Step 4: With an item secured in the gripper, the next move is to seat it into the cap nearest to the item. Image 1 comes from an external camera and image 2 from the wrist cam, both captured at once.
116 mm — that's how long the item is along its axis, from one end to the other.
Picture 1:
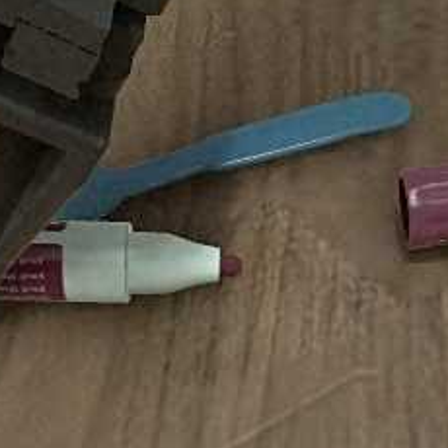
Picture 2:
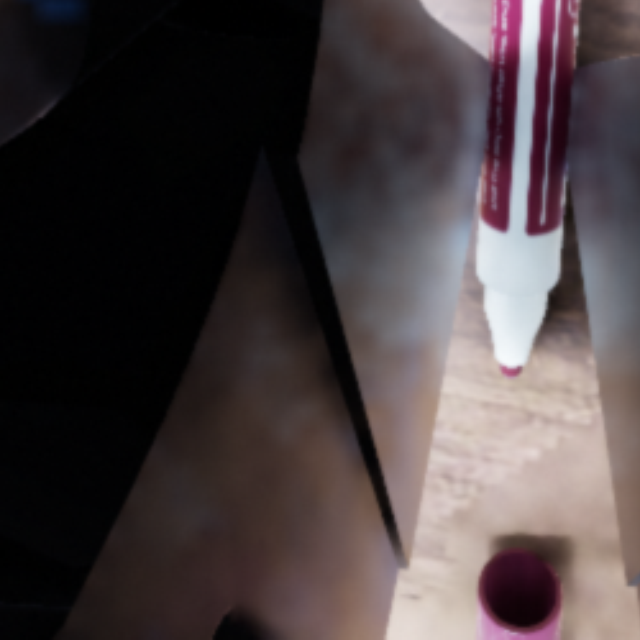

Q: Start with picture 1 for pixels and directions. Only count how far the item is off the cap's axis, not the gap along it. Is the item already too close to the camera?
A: No

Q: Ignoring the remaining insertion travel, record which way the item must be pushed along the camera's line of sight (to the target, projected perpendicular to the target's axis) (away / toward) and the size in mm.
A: Toward, 2.2 mm

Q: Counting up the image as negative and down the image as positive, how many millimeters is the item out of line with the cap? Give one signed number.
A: +7.4 mm

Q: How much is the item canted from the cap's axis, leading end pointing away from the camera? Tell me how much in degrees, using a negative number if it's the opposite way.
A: 9

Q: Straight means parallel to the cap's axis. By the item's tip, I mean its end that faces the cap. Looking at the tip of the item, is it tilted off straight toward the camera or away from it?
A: Away

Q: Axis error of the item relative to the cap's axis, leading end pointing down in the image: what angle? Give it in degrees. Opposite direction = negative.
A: 8
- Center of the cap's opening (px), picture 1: [404, 209]
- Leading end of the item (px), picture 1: [241, 265]
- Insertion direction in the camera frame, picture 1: [0.99, -0.12, -0.09]
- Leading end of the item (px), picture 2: [510, 374]
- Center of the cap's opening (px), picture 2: [520, 587]
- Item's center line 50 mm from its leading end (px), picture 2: [525, 152]
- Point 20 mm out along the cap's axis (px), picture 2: [525, 478]
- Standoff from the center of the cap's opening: 35.7 mm
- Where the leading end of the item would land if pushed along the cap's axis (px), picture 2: [500, 553]
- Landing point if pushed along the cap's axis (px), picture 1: [407, 244]

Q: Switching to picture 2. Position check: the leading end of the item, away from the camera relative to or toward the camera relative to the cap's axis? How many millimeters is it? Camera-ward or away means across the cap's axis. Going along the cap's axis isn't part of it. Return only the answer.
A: Away, 6.4 mm
